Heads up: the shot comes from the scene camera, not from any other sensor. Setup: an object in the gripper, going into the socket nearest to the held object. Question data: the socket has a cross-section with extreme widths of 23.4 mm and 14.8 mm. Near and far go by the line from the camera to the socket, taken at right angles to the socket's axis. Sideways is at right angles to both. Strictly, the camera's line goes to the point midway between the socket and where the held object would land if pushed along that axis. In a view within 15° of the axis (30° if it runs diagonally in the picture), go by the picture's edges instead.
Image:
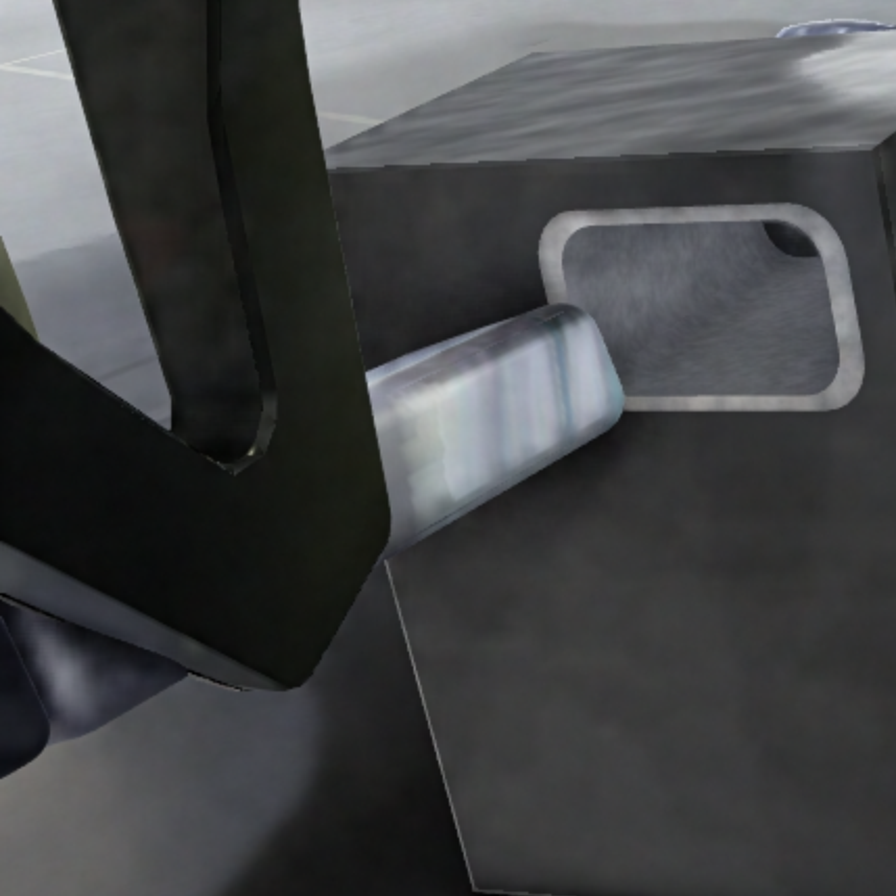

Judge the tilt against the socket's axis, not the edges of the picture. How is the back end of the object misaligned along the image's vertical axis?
Tilted up
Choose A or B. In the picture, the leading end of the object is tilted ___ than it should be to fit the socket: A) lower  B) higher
A
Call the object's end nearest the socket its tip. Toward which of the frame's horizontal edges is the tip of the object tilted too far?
Toward the bottom edge
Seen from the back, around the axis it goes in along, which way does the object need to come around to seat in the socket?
Clockwise
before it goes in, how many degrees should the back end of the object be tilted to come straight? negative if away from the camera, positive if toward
-3°
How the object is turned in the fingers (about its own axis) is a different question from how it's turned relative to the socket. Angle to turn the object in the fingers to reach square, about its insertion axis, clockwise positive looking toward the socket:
+14°
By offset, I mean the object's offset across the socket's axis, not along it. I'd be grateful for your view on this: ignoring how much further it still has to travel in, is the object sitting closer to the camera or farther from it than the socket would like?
farther
